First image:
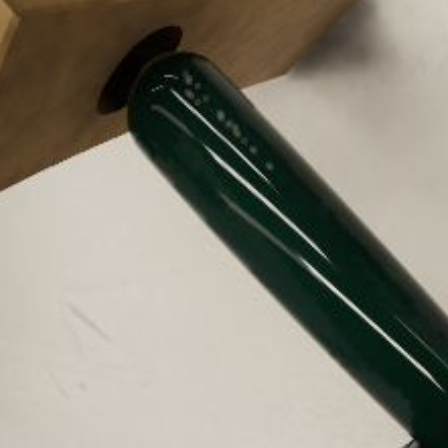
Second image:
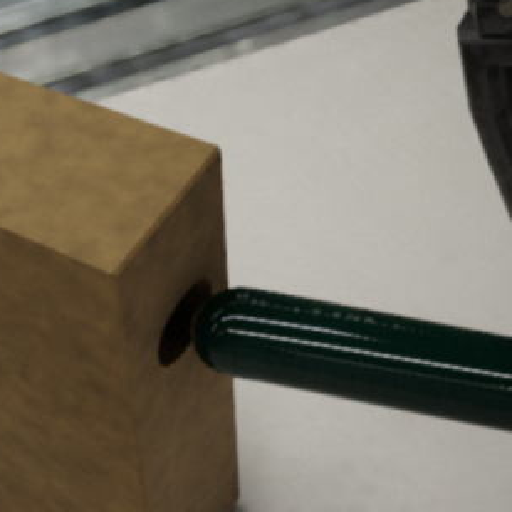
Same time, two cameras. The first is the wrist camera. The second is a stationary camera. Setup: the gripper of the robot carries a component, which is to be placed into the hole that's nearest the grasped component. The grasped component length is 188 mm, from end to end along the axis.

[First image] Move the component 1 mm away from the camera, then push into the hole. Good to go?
No. Swing the component's tail end 12° away from the camera, pivoting on its leading end. Then make that move, and guide it straight in.
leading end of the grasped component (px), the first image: [148, 76]
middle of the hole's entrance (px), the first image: [139, 71]
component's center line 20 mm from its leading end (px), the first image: [246, 184]
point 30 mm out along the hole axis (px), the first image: [294, 243]
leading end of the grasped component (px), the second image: [197, 322]
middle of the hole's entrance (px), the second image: [185, 322]
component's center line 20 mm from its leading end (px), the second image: [330, 349]
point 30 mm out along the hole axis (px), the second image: [380, 407]
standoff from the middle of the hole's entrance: 2 mm
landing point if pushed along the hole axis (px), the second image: [187, 318]
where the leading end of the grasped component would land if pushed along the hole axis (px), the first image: [140, 67]
